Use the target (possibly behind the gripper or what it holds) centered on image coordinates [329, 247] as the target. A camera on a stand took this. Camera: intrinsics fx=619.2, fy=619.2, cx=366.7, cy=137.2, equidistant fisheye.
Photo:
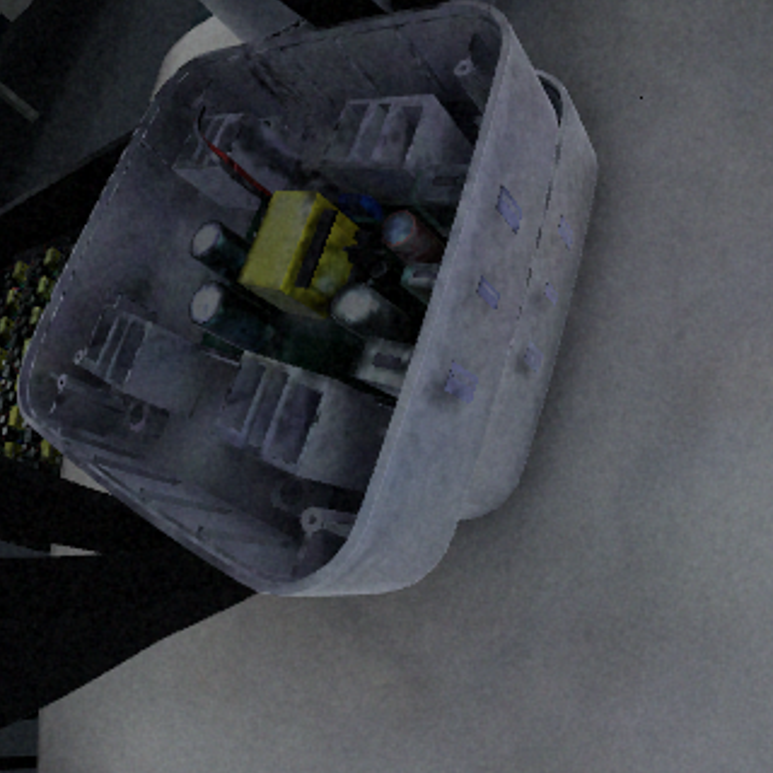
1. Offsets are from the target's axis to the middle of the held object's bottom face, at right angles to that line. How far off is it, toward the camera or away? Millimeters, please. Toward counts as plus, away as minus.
+8.8 mm
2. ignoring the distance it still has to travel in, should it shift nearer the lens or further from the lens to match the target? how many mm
further from the lens, 8.8 mm
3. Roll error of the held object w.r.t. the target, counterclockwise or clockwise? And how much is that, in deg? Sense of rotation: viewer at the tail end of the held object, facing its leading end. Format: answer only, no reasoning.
Counterclockwise, 1 degree
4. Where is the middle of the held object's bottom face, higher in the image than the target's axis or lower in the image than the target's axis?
Lower
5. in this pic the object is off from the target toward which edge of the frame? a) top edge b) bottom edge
b
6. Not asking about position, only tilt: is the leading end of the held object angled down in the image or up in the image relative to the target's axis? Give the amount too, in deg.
0 degrees
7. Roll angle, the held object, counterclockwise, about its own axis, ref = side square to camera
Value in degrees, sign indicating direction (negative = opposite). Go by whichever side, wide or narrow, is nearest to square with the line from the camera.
17
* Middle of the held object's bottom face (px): (295, 291)
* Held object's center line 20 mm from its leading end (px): (226, 246)
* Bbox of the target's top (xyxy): [126, 61, 581, 536]
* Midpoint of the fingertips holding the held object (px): (353, 294)
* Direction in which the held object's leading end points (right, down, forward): [0.53, 0.56, 0.64]
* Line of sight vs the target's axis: 46 degrees
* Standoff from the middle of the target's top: 9.0 mm
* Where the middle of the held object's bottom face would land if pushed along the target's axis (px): (321, 309)
